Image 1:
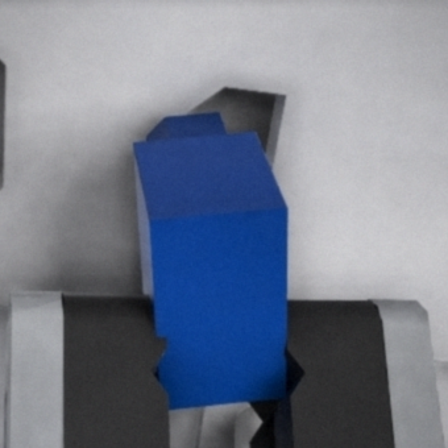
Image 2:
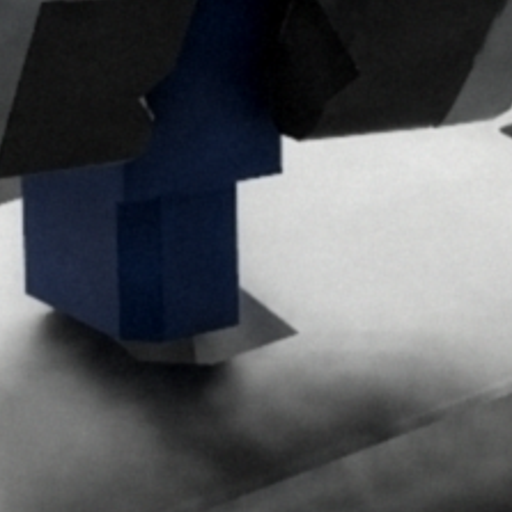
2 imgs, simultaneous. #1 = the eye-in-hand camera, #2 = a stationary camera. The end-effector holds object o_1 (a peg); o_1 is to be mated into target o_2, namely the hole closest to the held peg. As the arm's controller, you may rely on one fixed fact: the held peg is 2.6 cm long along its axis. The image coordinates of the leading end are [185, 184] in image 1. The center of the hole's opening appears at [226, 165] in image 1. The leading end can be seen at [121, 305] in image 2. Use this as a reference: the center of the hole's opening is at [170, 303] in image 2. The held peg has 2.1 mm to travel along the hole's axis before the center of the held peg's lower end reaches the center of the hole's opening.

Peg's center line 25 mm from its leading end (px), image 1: [219, 306]
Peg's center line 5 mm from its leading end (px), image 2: [119, 234]
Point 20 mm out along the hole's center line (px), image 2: [128, 36]
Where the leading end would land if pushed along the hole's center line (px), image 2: [126, 332]
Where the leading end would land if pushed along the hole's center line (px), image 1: [186, 174]
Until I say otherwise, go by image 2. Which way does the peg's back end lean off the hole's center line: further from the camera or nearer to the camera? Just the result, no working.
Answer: Further
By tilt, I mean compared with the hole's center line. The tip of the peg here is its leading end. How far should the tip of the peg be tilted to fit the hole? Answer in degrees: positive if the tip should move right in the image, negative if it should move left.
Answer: +7°
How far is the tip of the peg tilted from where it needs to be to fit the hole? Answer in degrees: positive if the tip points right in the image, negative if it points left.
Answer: -7°
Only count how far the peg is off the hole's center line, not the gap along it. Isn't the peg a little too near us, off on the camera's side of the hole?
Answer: Yes
